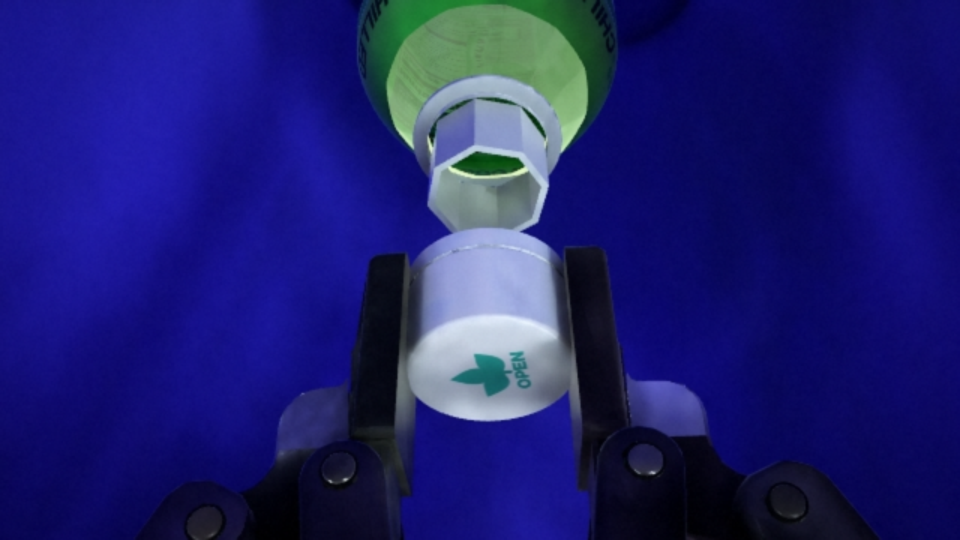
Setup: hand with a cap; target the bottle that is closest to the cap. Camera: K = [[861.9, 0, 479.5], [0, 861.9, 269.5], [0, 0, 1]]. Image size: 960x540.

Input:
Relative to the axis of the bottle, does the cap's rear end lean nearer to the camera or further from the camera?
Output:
Further
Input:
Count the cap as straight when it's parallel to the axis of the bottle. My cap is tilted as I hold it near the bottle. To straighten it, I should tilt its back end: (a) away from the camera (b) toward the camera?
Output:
b
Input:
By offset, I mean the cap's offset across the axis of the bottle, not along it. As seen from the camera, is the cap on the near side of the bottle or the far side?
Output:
far
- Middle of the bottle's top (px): (487, 195)
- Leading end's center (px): (487, 284)
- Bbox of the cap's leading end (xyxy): [407, 225, 567, 334]
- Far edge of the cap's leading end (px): (488, 334)
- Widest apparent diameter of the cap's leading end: 160 px
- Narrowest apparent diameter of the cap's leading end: 108 px
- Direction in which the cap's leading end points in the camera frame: [-0.02, -0.73, 0.69]
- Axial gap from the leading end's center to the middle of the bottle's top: 21 mm
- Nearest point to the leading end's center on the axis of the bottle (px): (488, 266)
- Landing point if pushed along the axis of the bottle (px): (487, 212)
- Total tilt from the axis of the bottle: 5 deg
